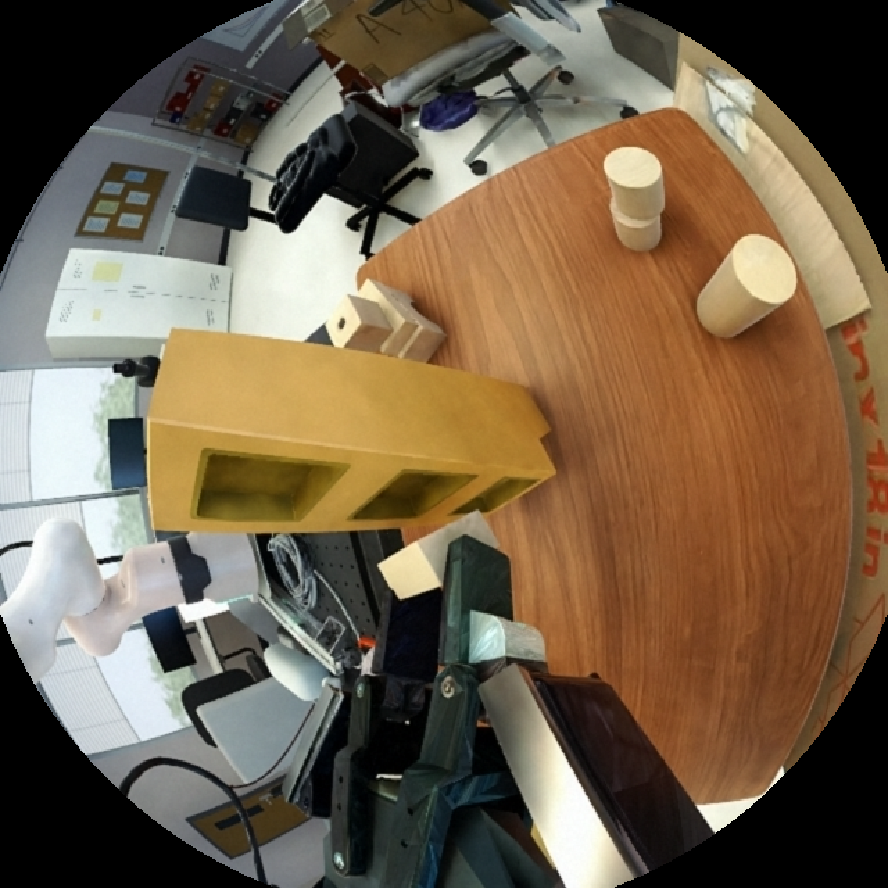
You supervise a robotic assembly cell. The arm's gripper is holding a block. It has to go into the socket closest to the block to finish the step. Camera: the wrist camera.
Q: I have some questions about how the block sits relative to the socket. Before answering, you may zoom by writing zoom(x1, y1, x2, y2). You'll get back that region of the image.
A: zoom(300, 420, 510, 630)
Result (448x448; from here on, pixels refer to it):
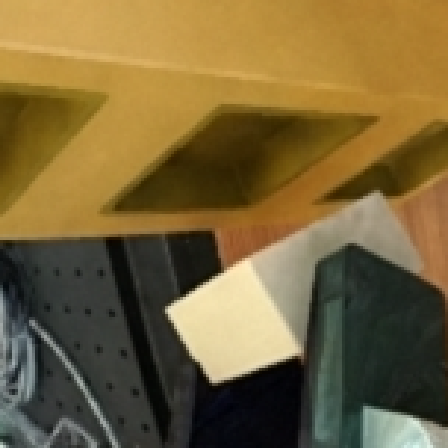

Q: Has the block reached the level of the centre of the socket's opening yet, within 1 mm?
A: no

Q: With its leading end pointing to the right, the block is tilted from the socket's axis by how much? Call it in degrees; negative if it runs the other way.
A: -9.3

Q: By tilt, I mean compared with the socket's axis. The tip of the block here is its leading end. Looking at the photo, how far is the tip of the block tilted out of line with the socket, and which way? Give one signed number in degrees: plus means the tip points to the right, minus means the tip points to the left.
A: -9.3°
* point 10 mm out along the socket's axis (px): [257, 223]
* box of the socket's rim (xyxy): [105, 111, 370, 211]
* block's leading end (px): [268, 252]
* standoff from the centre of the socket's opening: 0.0150 m

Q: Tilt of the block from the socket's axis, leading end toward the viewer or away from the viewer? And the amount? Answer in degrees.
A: toward, 9.7 degrees
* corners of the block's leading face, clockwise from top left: [159, 310], [244, 257], [382, 186], [284, 248]
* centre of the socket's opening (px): [238, 167]

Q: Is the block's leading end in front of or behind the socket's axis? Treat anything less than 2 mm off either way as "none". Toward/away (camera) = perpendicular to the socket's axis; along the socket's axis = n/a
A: none
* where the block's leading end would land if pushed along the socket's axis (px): [238, 168]
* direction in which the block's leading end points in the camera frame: [-0.49, -0.83, 0.26]

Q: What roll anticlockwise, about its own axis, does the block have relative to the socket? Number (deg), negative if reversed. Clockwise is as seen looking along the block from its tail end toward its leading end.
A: 10.9
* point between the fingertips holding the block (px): [306, 313]
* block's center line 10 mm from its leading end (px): [298, 306]
